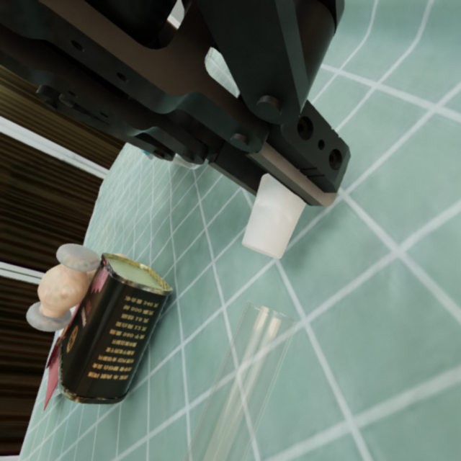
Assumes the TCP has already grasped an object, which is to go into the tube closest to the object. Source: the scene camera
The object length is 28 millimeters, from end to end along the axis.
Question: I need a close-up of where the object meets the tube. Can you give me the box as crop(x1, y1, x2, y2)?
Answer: crop(130, 140, 360, 370)
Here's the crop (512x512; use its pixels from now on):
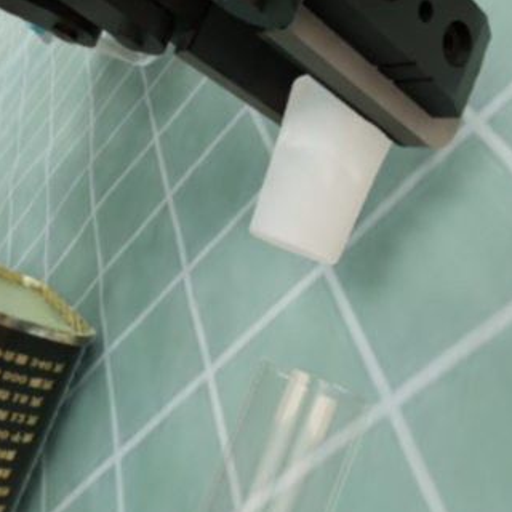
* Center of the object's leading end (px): [291, 248]
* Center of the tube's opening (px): [315, 380]
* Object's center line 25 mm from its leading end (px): [342, 115]
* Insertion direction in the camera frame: [-0.38, 0.92, -0.10]
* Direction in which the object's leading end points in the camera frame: [-0.37, 0.92, -0.10]
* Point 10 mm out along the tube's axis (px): [337, 324]
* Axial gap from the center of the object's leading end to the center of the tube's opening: 18.7 mm
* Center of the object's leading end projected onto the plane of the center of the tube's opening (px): [249, 352]

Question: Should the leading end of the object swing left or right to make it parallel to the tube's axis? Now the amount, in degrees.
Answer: Left, 1.1 degrees

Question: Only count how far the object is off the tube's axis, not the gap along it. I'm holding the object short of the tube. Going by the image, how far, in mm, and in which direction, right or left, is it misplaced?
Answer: 11.8 mm, left

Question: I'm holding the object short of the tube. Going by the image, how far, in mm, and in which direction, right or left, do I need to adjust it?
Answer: 11.8 mm, right

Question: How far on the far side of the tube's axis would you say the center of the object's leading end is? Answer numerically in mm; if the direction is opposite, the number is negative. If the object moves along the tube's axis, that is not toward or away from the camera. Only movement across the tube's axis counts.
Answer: -2.4
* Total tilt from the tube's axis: 1.1 degrees
